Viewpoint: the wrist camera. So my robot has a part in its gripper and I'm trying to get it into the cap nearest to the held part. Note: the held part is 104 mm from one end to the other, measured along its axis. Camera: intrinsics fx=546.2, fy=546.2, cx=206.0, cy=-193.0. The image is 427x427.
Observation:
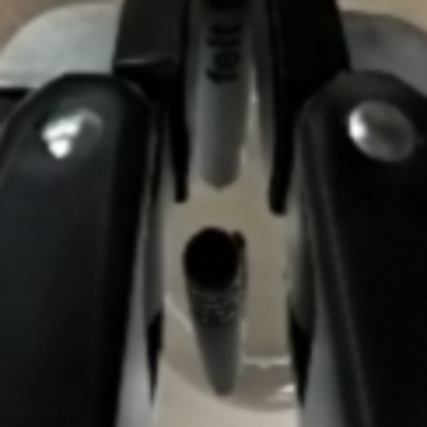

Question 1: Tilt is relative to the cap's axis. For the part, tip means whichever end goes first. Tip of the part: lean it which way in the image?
Right
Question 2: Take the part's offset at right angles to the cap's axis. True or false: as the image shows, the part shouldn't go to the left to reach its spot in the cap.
False
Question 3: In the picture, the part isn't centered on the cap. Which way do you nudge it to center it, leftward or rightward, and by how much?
Leftward, 2.8 mm
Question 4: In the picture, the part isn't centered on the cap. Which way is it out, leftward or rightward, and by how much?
Rightward, 2.8 mm
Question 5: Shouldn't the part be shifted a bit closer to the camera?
No
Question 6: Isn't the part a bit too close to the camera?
Yes
